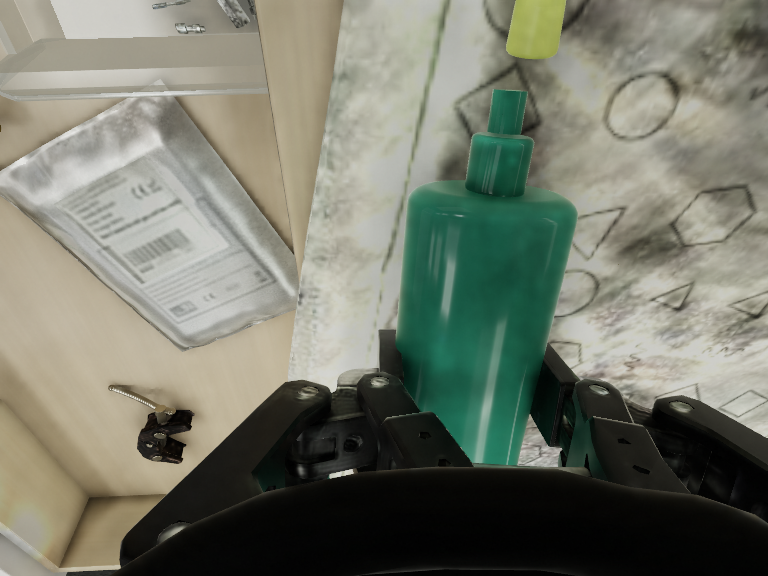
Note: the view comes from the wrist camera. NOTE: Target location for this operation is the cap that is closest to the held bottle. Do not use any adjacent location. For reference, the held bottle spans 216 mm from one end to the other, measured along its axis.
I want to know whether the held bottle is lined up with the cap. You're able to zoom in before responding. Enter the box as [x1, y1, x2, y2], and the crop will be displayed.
[450, 30, 630, 210]
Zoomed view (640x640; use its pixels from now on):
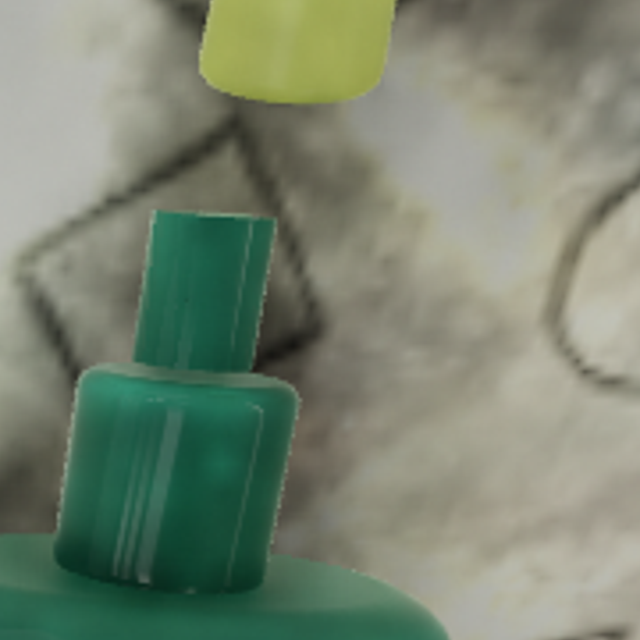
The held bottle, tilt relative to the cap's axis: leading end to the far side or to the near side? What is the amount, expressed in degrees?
far side, 16°
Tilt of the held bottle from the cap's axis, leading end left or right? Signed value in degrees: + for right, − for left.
-1
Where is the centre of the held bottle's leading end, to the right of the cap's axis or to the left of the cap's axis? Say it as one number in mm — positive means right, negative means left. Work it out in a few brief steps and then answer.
Leading end at [214, 214], cap at [287, 82]
Gap along the axis ≈ 8.8 mm
Pushed straight in, it lands at [238, 78]
Its miss has a component of 49.5 px left
Scale that way ≈ 15.42 px/mm
Offset = 49.5 / 15.42 = 3.2 mm
Final answer: -3.2
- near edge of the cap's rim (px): [284, 102]
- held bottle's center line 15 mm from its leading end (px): [180, 433]
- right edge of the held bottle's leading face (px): [278, 218]
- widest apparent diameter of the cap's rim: 150 px
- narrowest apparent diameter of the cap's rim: 38 px
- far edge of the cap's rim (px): [289, 63]
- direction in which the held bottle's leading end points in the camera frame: [0.06, -0.90, -0.43]
